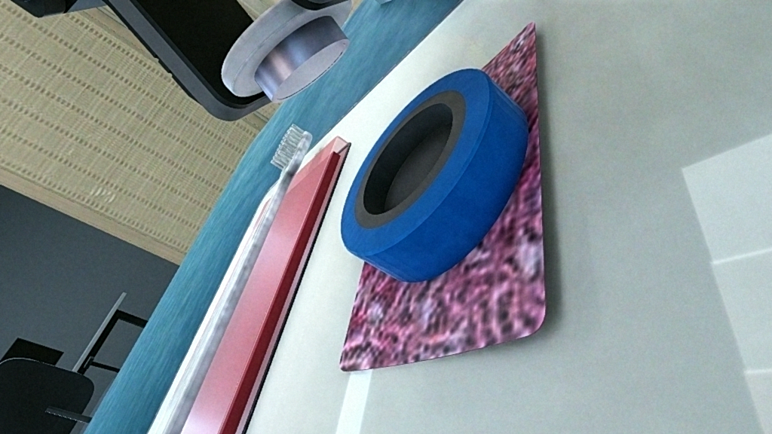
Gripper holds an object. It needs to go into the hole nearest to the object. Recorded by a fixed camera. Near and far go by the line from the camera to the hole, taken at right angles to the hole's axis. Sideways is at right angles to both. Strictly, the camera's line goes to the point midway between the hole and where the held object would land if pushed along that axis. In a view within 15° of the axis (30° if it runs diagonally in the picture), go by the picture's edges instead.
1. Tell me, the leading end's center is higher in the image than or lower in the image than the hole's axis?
higher
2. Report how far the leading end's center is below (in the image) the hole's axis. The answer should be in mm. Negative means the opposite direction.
-2.4
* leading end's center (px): (311, 72)
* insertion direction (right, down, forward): [0.76, 0.50, 0.42]
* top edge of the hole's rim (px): (444, 103)
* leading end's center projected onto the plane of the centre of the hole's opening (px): (413, 151)
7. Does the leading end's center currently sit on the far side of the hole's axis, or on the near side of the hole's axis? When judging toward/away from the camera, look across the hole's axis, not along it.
near side
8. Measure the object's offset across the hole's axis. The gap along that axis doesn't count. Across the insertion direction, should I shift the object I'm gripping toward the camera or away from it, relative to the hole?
I should shift it away from the camera.
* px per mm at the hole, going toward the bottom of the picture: 4.4
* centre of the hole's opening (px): (404, 158)
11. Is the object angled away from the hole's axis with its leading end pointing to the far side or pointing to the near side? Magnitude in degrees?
17 degrees to the near side
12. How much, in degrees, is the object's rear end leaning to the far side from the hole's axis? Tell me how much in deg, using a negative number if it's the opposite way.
17
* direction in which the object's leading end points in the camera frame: [0.60, 0.78, 0.18]
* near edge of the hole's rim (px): (426, 176)
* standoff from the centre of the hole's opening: 27.5 mm
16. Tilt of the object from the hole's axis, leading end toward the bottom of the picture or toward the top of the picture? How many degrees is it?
16 degrees down
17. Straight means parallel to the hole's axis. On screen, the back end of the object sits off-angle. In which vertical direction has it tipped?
Up
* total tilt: 23 degrees
